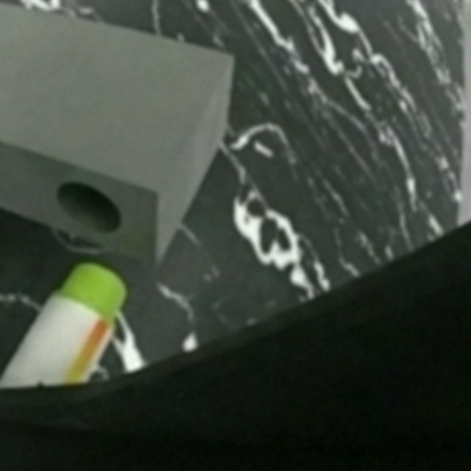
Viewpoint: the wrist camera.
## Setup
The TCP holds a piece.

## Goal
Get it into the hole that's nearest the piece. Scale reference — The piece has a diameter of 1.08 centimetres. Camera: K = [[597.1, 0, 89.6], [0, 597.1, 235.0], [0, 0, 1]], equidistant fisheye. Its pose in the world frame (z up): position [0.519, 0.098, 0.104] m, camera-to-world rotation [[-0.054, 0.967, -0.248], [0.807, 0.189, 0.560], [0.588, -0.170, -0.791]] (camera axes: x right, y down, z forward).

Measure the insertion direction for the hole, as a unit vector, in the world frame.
[-0.86, 0.50, 0.00]
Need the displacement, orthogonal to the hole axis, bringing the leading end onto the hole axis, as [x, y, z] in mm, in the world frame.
[-3.7, -6.4, -2.1]
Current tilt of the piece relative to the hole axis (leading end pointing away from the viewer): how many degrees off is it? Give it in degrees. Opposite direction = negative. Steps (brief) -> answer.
If it were straight, the piece would be seen about 63° from end-on
It's seen about 63° from end-on
Its rear end leans 63 - 63 = 0°
=> 0
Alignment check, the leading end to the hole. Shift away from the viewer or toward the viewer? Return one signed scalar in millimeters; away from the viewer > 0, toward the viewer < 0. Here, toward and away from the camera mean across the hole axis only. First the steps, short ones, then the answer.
Leading end at x=101, y=280, hole at x=88, y=208
Gap along the axis ≈ 9.5 mm
Pushed straight in, it lands at x=126, y=235
Its miss has a component of 4.1 px away from the viewer
Scale that way ≈ 3.24 px/mm
Offset = 4.1 / 3.24 = 1.3 mm
=> -1.3
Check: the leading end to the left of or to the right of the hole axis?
right
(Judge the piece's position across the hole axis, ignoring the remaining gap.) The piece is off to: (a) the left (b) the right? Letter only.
b
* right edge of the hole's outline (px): x=119, y=226
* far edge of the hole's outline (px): x=80, y=224
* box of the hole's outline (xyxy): [57, 182, 121, 232]
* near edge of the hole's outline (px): x=98, y=190
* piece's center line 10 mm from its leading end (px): x=71, y=332
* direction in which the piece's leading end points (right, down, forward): [0.45, -0.74, 0.50]
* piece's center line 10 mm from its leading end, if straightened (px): x=71, y=332
